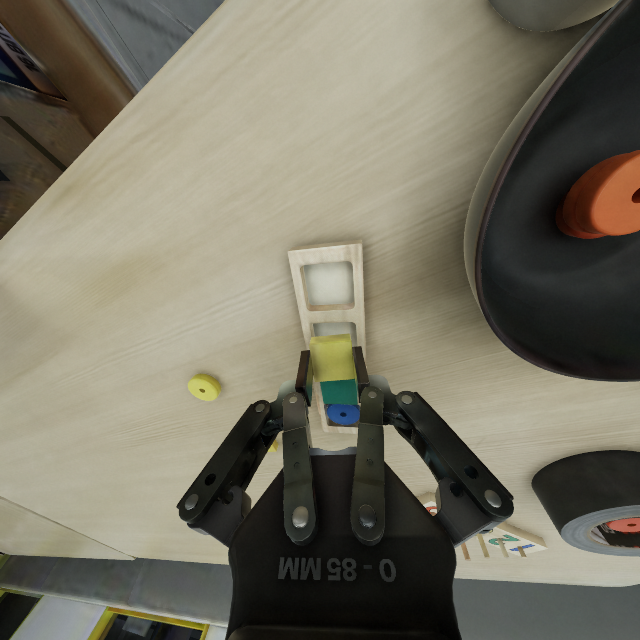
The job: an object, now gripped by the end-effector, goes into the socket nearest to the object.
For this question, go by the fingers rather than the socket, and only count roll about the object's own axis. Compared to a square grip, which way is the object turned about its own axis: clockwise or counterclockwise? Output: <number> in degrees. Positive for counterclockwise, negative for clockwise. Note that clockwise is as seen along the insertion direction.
+1
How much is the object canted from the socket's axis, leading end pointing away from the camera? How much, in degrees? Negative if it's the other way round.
+15
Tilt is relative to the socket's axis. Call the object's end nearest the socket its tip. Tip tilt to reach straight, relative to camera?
15° toward the camera.
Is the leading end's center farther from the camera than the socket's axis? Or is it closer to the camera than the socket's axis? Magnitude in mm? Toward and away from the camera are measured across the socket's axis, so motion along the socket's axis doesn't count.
Farther, 0.5 mm
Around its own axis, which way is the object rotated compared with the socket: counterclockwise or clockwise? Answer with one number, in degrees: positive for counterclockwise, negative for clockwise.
+1
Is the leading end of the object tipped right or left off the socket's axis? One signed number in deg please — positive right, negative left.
-3
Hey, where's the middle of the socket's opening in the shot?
x=334, y=341
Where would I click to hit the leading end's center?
x=332, y=352
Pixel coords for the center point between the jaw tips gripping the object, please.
x=332, y=354
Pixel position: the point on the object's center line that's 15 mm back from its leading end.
x=332, y=361
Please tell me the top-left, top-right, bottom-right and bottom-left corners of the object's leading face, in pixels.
x=310, y=336, x=350, y=332, x=353, y=368, x=316, y=371
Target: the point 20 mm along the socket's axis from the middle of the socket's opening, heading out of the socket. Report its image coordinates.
x=332, y=356
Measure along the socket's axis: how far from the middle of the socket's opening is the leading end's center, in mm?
15.4 mm
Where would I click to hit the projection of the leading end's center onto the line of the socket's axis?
x=332, y=352
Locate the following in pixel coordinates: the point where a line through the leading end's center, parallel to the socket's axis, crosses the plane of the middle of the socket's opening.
x=334, y=342
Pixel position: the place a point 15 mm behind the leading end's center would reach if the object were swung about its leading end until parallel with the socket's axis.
x=330, y=365
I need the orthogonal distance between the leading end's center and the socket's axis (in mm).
0.5 mm
